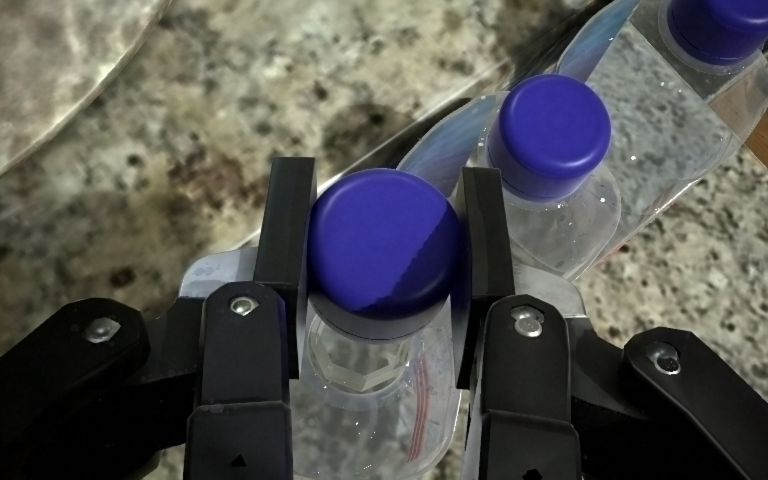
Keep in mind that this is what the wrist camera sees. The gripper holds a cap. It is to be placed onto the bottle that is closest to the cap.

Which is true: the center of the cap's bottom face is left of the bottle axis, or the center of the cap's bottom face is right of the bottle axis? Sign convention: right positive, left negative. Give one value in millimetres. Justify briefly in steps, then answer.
Bottom at (377, 273), bottle at (363, 329)
Gap along the axis ≈ 28.2 mm
Pushed straight on, it lands at (367, 305)
Its miss has a component of 3.2 px right
Scale that way ≈ 4.33 px/mm
Offset = 3.2 / 4.33 = 0.7 mm
=> +0.7
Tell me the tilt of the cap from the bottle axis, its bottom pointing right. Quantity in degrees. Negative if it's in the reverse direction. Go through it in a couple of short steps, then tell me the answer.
Bottom at (377, 273)
20 mm back along its center line: (385, 236)
If it were straight, that would be at (386, 243)
The difference has a component of 1.2 px left
At about 5.65 px/mm, that's 1.2 / 5.65 = 0.2 mm
Its top leans asin(0.2 / 20) = 1° that way, so its bottom points right
=> +1
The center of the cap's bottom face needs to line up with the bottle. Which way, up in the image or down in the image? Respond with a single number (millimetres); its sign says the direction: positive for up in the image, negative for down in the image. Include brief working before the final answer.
Bottom at (377, 273), bottle at (363, 329)
Gap along the axis ≈ 28.2 mm
Pushed straight on, it lands at (367, 305)
Its miss has a component of 23.9 px up in the image
Scale that way ≈ 4.26 px/mm
Offset = 23.9 / 4.26 = 5.6 mm
=> -5.6
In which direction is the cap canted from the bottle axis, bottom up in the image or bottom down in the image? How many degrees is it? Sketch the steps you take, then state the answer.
Bottom at (377, 273)
20 mm back along its center line: (385, 236)
If it were straight, that would be at (386, 243)
The difference has a component of 7.3 px up in the image
At about 5.4 px/mm, that's 7.3 / 5.4 = 1.4 mm
Its top leans asin(1.4 / 20) = 4° that way, so its bottom points down in the image
=> 4° down
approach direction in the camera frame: [-0.09, 0.30, 0.95]
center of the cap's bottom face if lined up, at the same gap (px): (373, 301)
